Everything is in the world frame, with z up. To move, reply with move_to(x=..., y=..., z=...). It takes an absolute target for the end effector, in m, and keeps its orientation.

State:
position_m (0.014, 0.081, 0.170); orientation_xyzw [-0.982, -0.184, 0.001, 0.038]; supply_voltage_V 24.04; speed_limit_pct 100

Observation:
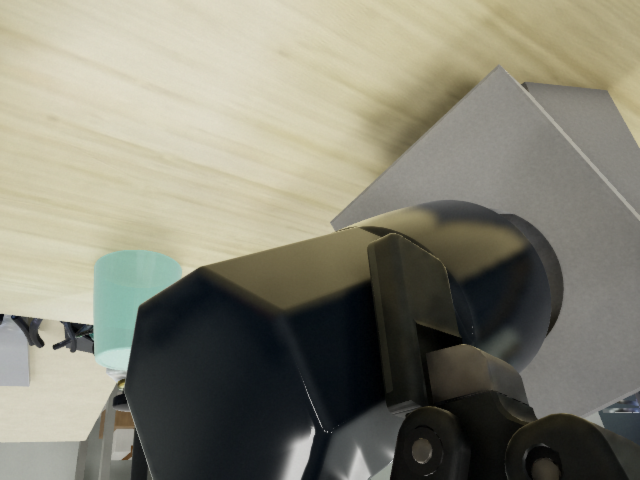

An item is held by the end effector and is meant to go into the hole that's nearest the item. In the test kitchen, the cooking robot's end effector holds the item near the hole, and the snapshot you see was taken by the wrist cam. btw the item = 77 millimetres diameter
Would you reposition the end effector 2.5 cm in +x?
move_to(x=0.039, y=0.081, z=0.170)

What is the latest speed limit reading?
100%
